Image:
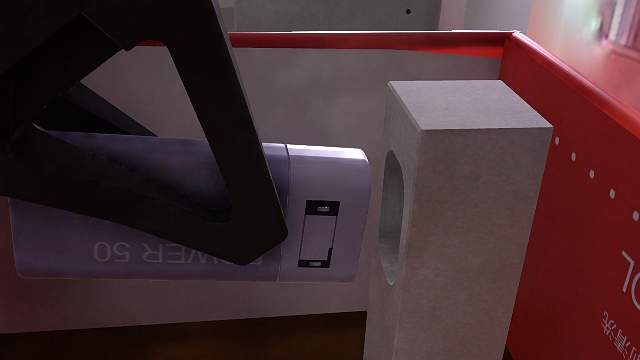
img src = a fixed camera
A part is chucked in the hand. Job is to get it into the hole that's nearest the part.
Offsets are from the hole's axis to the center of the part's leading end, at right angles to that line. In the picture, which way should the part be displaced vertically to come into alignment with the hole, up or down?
Down
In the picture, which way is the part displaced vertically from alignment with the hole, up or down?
Up
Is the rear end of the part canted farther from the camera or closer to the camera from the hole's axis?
closer
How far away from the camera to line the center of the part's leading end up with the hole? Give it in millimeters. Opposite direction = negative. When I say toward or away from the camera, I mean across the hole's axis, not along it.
6.2
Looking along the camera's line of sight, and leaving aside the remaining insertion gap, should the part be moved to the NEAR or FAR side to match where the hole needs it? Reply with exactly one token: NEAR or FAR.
FAR
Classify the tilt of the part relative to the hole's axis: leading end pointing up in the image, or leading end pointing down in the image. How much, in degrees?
4 degrees down
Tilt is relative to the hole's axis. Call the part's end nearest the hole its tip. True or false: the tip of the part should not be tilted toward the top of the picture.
False
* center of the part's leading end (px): [356, 216]
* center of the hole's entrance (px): [390, 218]
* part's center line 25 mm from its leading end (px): [262, 213]
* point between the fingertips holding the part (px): [258, 228]
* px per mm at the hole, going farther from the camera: 0.9
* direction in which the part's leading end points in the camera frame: [0.98, 0.05, 0.19]
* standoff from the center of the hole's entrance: 10.6 mm
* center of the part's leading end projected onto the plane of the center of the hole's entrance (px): [395, 215]
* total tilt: 5 degrees
